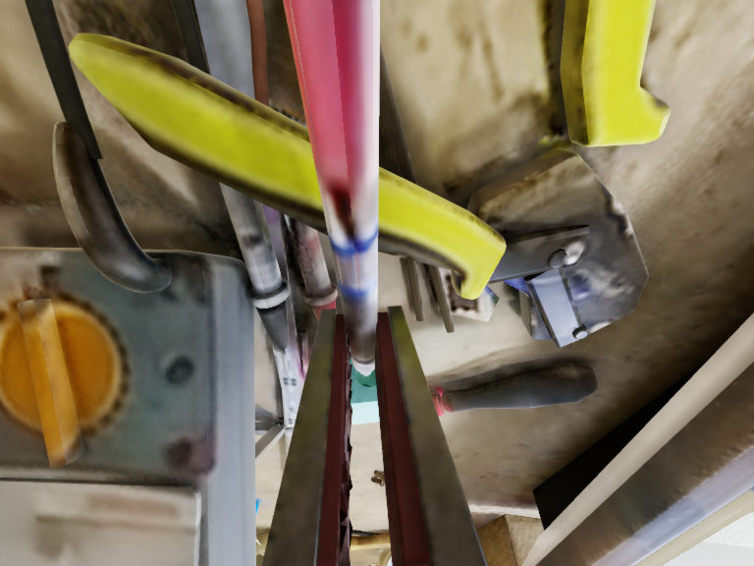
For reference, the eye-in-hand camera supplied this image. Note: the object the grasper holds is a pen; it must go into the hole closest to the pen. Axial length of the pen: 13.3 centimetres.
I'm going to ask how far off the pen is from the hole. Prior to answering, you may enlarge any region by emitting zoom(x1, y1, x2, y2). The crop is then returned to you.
zoom(290, 320, 390, 420)
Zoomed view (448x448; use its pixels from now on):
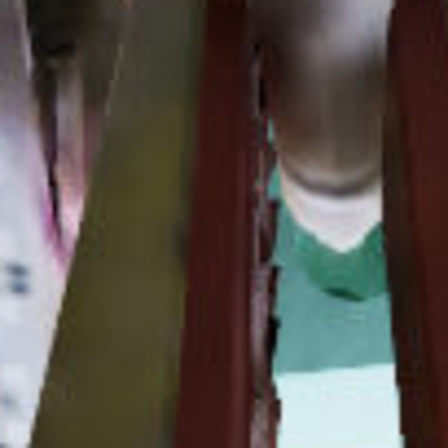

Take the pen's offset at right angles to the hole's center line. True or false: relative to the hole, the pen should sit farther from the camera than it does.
True

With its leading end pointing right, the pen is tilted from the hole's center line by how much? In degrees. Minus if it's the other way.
6

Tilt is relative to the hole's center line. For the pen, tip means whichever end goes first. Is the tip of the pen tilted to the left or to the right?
The tip is tilted to the right.

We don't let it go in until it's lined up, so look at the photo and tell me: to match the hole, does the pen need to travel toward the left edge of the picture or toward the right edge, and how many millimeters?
Toward the right edge, 1.0 mm

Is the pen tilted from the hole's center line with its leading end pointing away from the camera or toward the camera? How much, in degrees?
Toward, 1°
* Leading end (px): [342, 239]
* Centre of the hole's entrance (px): [355, 240]
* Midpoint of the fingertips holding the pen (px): [328, 100]
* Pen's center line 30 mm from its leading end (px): [327, 61]
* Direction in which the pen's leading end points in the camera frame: [0.00, 0.60, 0.80]
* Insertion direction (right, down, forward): [-0.10, 0.57, 0.81]
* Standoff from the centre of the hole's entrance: 5.9 mm
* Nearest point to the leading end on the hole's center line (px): [361, 217]
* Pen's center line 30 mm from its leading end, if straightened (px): [377, 77]
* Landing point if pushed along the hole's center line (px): [337, 262]
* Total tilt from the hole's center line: 6°
